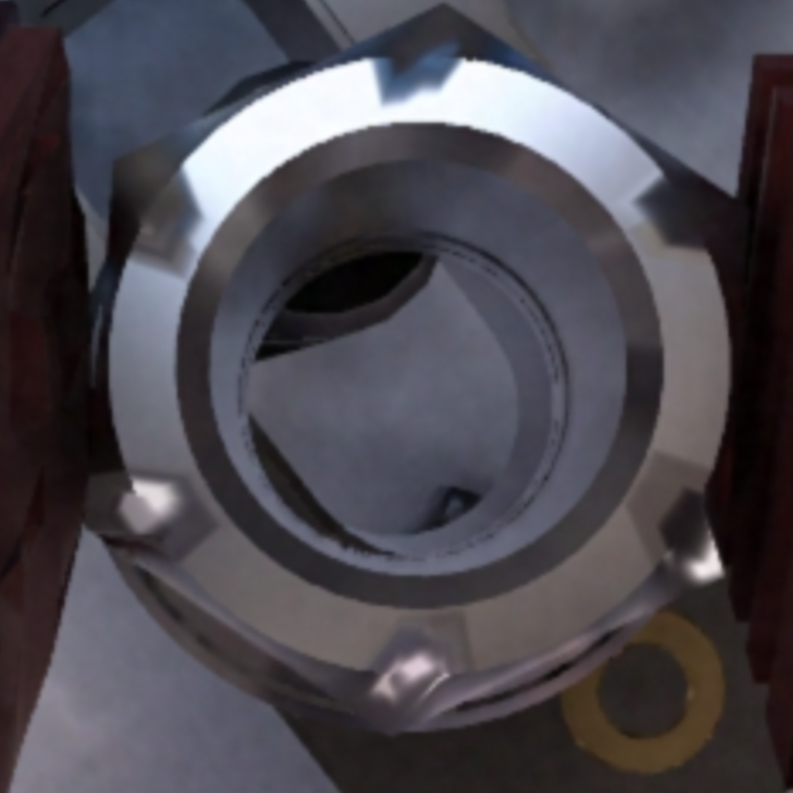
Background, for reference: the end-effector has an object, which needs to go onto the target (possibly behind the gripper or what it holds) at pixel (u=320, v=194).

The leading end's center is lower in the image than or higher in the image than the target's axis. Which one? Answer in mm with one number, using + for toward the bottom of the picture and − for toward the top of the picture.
+11
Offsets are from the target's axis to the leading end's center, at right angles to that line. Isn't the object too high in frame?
No
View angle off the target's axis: 9°
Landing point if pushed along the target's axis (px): (387, 403)
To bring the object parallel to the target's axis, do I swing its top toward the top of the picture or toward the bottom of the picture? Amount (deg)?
Down, 3°
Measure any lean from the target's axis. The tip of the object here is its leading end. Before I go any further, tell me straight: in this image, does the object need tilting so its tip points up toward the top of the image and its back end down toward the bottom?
Yes
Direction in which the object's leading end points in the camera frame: [0.00, 0.03, 1.00]
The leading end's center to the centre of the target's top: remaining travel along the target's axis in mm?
Can't tell exactly from nearly end-on: about 0 to 11 mm. A side view would help.
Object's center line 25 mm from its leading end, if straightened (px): (498, 406)
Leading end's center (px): (400, 403)
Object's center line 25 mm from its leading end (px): (419, 364)
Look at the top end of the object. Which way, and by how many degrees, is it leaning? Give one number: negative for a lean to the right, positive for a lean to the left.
+7°
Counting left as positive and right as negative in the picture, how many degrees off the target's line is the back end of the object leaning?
7°
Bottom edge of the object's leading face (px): (400, 726)
